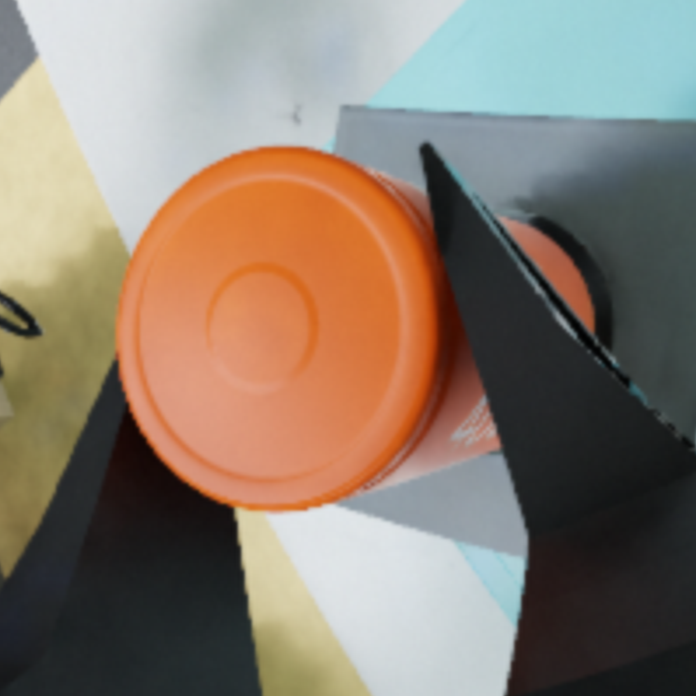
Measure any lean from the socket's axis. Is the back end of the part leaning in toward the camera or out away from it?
toward

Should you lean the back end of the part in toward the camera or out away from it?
away

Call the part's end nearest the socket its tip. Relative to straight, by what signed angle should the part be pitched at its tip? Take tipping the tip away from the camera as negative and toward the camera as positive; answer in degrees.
+4°
